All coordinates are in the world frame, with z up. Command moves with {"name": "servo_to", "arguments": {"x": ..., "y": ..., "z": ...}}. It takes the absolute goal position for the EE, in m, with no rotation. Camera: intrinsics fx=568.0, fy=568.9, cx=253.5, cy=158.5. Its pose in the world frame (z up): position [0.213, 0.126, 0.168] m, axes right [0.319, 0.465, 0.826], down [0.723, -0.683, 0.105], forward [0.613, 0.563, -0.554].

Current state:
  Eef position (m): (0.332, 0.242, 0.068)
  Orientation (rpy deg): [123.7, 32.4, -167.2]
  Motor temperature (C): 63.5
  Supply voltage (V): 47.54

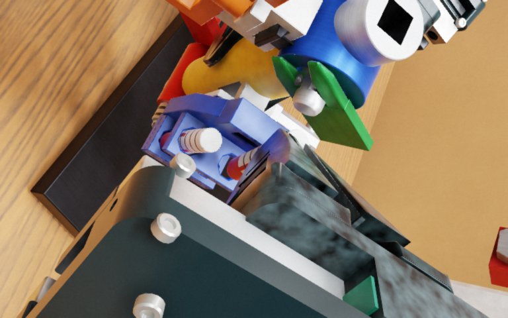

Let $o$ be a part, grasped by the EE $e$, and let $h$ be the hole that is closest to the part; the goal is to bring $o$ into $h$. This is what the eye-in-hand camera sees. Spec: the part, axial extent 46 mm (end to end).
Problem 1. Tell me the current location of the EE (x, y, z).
(0.332, 0.242, 0.068)
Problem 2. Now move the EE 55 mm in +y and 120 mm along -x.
{"name": "servo_to", "arguments": {"x": 0.212, "y": 0.297, "z": 0.068}}
